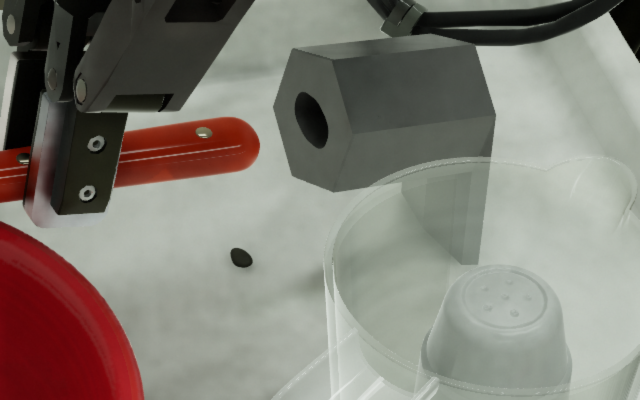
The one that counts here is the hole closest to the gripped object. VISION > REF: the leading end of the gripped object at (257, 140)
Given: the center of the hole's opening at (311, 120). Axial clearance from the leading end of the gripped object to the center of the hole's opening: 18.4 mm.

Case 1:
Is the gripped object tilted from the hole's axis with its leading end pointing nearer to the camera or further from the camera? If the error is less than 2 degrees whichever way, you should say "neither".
nearer
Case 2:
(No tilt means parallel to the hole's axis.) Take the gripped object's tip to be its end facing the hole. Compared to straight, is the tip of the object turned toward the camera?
Yes
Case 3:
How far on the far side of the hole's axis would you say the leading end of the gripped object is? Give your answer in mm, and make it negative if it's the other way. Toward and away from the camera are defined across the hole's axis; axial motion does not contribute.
-1
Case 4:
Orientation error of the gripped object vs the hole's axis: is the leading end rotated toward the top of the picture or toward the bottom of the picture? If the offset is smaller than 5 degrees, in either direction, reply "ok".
ok
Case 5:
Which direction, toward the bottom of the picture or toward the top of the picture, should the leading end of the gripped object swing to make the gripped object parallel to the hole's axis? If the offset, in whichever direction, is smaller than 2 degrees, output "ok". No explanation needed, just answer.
ok
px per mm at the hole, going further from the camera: 1.8
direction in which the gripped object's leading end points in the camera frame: [0.90, -0.15, 0.40]
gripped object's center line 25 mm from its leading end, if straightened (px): (175, 151)
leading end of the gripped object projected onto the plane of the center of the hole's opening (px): (314, 132)
